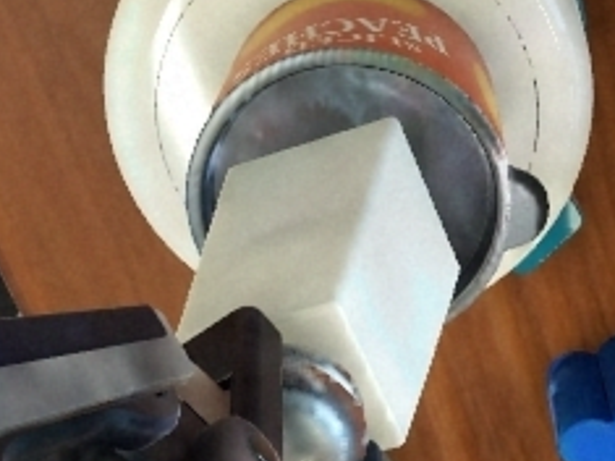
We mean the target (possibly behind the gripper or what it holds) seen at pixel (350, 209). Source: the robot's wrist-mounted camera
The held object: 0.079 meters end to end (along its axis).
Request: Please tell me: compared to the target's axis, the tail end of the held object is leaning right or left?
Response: left

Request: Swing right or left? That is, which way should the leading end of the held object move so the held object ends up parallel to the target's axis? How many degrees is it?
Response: left, 4°

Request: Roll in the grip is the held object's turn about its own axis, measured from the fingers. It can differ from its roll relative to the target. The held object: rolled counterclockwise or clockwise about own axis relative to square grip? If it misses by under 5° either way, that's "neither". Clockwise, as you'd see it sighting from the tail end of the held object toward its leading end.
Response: clockwise

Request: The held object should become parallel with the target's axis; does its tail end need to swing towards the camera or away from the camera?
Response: towards

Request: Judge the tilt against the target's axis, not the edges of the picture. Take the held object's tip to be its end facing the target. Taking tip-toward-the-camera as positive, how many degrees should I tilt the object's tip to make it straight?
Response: -5 degrees

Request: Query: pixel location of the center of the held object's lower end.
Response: x=346, y=218

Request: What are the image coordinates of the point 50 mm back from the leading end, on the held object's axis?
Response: x=303, y=367

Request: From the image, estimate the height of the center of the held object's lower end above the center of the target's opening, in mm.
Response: 5.0 mm

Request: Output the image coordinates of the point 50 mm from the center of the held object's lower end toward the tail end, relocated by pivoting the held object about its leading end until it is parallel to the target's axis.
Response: x=329, y=347

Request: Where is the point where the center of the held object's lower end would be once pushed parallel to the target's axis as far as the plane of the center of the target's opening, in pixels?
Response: x=347, y=208
